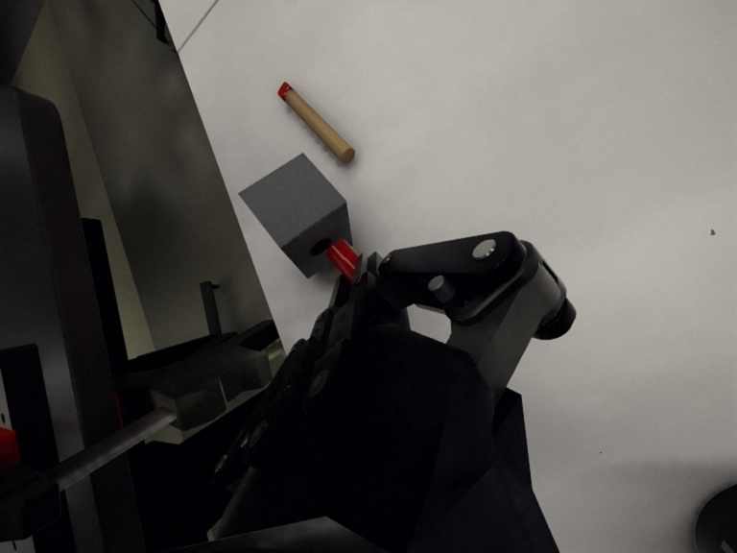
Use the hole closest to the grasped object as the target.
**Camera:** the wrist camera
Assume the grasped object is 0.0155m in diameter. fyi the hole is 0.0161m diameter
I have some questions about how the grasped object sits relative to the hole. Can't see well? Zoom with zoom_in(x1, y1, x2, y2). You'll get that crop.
zoom_in(270, 190, 370, 290)
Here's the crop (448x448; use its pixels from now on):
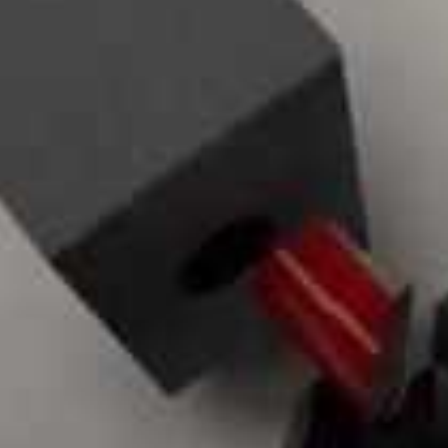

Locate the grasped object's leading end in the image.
[293, 258]

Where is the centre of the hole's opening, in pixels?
[226, 256]

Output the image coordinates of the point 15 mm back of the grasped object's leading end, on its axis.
[359, 335]

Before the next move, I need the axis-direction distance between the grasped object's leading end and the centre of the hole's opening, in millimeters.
5.8 mm

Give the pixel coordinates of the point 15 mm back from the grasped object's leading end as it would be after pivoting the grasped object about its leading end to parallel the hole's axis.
[357, 335]

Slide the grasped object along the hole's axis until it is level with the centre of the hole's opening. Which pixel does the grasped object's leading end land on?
[269, 229]

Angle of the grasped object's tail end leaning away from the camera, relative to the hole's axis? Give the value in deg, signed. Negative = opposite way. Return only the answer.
3

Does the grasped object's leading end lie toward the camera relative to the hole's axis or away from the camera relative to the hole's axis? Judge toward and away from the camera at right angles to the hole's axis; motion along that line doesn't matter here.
Away

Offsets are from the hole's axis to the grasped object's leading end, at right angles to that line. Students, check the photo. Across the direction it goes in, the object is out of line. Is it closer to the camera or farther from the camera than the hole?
Farther
